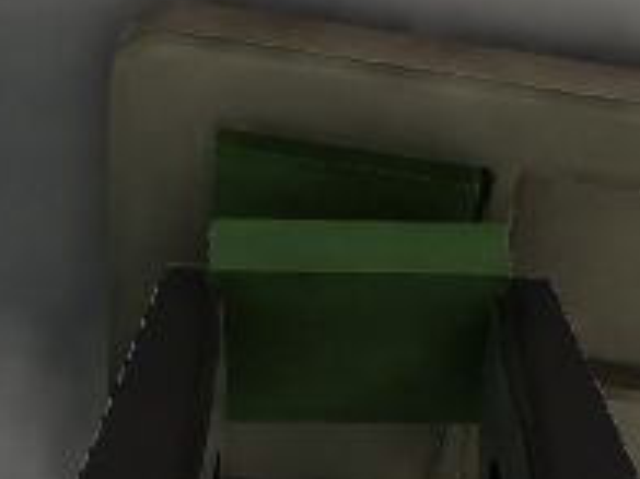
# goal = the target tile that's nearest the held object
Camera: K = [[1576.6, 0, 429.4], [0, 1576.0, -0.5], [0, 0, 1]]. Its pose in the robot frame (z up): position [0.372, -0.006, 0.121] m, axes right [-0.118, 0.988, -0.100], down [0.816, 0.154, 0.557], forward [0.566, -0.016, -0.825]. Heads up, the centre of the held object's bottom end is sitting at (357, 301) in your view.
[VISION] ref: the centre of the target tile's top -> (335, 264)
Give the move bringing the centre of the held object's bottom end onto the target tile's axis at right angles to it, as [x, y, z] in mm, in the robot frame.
[5.3, -3.0, 0.0]

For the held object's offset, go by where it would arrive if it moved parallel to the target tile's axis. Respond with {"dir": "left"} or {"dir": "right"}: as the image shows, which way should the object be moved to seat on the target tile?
{"dir": "left"}

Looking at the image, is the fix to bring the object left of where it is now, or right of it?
The fix is to bring it left.

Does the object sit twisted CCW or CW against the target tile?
It sits twisted 3° CCW.

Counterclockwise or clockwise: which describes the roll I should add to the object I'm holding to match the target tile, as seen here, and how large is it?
Clockwise, 3°.

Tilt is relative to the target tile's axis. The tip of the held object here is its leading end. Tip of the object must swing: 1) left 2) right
2

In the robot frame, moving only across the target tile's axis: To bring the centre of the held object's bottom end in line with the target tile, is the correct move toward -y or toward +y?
-y

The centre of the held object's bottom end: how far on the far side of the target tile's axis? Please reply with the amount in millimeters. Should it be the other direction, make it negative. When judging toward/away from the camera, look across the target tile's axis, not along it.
-5.5

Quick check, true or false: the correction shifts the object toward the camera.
False

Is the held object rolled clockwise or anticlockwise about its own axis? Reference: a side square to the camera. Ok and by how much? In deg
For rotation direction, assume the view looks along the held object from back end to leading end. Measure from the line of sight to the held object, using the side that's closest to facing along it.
1° clockwise

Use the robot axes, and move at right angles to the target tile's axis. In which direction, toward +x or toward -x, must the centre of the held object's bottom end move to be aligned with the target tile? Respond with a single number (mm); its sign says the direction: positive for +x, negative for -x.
5.3

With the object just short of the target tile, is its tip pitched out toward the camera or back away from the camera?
Out toward the camera

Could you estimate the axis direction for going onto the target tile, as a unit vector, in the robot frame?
[0.00, 0.00, -1.00]

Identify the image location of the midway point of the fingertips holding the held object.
(357, 310)

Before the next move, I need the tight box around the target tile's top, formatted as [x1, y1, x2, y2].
[202, 145, 481, 373]

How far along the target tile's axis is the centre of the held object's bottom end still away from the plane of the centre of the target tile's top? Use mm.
9.7 mm

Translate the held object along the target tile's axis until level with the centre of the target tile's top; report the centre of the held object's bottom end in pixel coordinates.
(371, 229)

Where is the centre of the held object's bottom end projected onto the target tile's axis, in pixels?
(319, 337)
